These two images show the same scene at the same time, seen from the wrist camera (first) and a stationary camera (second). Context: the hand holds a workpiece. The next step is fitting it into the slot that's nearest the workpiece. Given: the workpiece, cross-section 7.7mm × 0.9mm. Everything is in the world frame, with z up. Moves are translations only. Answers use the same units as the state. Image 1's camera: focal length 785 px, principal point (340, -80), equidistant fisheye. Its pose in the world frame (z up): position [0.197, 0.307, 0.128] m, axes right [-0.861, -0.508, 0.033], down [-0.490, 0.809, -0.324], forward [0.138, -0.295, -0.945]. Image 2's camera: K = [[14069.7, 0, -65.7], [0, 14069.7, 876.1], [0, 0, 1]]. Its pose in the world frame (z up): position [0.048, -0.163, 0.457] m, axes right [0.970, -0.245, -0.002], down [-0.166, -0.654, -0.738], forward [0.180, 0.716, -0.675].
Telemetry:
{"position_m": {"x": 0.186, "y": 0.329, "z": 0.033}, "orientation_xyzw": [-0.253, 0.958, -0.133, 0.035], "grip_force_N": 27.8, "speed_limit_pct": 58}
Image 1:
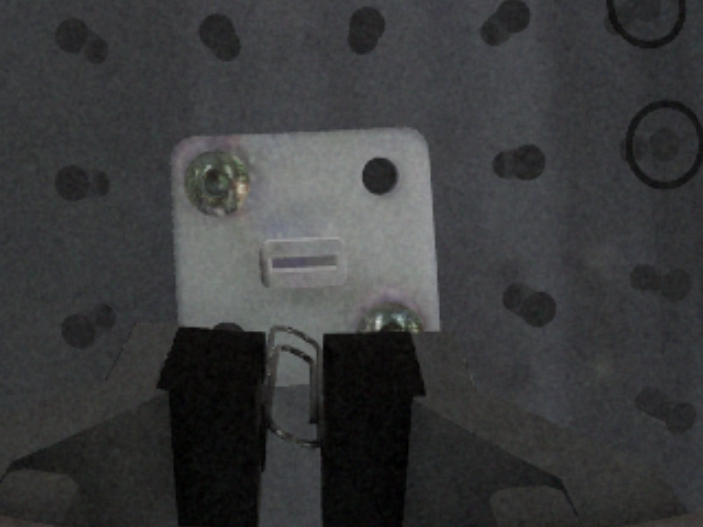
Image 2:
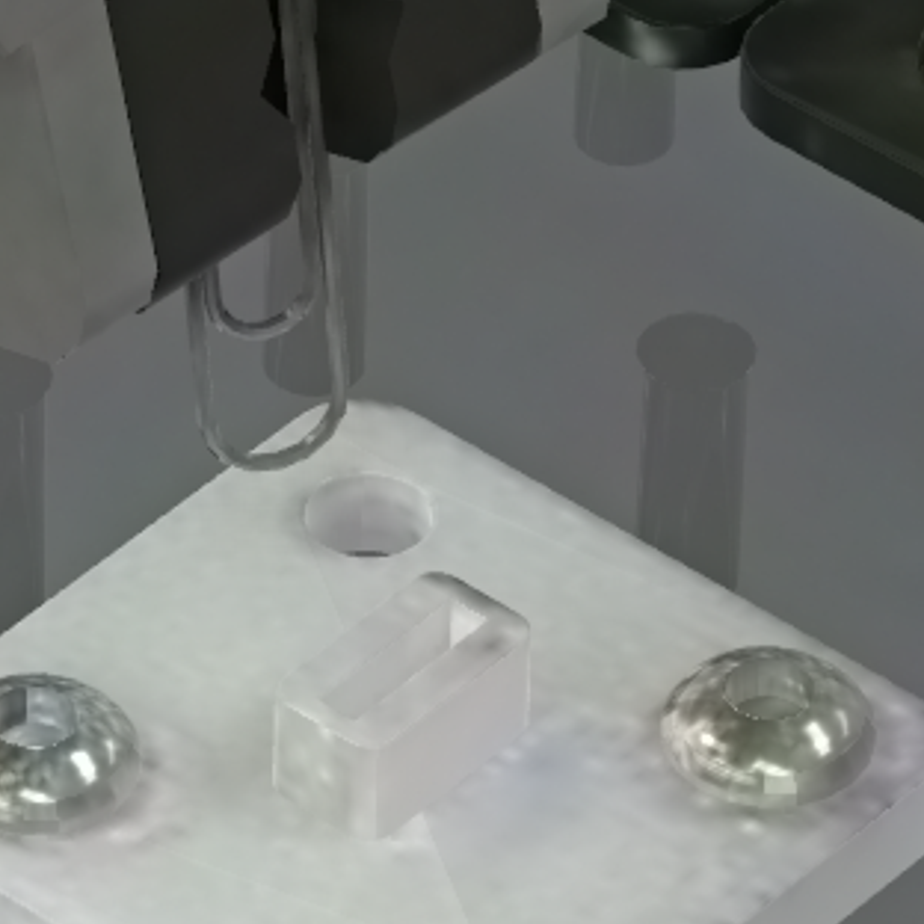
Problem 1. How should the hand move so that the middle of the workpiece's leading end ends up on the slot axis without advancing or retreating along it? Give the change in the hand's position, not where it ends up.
{"x": 0.004, "y": -0.008, "z": 0.000}

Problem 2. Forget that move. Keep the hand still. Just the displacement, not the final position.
{"x": 0.000, "y": 0.000, "z": 0.000}
